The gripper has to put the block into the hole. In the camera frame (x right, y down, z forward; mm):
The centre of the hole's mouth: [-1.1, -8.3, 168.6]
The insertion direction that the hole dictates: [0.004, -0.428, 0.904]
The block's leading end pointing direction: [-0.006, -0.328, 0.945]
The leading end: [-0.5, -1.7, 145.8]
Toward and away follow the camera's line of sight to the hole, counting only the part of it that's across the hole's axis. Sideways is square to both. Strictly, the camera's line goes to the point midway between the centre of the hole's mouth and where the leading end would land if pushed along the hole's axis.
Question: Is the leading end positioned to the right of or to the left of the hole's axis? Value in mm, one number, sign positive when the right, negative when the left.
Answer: 0.7
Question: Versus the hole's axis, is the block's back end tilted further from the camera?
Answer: No
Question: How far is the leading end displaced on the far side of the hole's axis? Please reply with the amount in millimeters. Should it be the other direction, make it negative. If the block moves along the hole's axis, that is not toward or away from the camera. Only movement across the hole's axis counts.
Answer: -3.9
